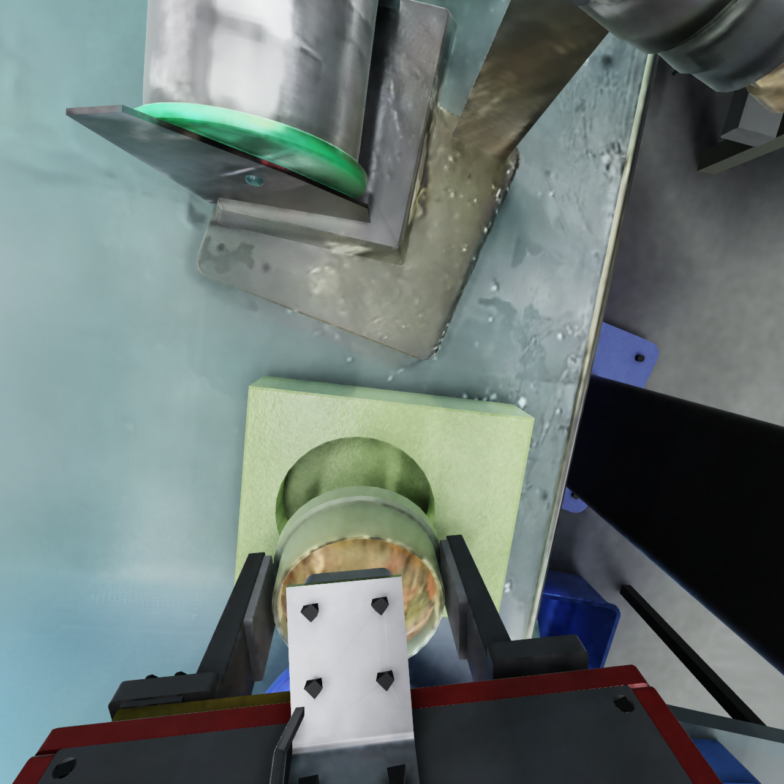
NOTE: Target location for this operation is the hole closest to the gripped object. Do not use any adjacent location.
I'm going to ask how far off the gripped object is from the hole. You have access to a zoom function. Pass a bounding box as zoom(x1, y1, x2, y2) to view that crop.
zoom(170, 380, 550, 760)
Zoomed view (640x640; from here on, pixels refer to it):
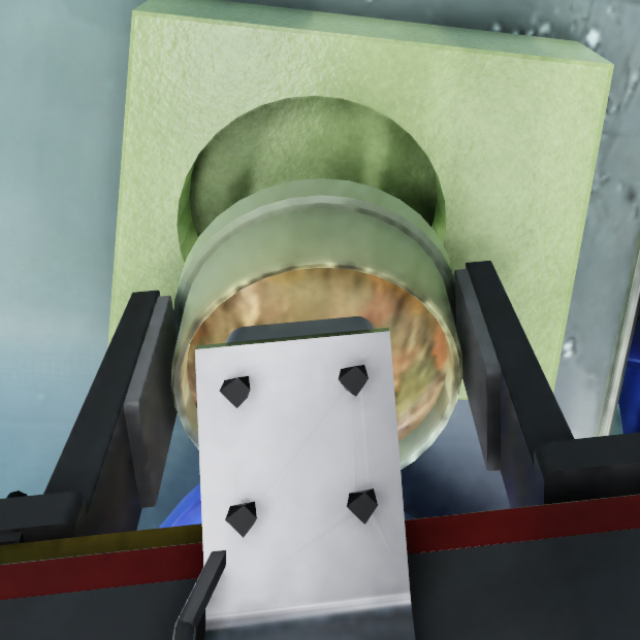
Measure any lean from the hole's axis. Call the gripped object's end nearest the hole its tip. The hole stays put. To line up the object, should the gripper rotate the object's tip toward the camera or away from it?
Rotate the tip 7° away from the camera.
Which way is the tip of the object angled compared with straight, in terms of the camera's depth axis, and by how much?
Toward the camera, 7°
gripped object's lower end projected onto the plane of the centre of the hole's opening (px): [318, 280]
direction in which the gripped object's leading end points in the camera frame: [-0.08, -0.30, 0.95]
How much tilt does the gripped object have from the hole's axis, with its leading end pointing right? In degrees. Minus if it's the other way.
-2
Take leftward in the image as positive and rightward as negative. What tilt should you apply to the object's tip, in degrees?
-2°
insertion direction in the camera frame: [-0.06, -0.18, 0.98]
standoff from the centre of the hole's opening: 0.96 cm
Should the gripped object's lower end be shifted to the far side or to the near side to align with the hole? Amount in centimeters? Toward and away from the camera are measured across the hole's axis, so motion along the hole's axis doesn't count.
1.65 cm to the near side
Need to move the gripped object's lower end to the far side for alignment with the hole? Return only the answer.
no
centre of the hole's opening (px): [313, 225]
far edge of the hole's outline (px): [308, 347]
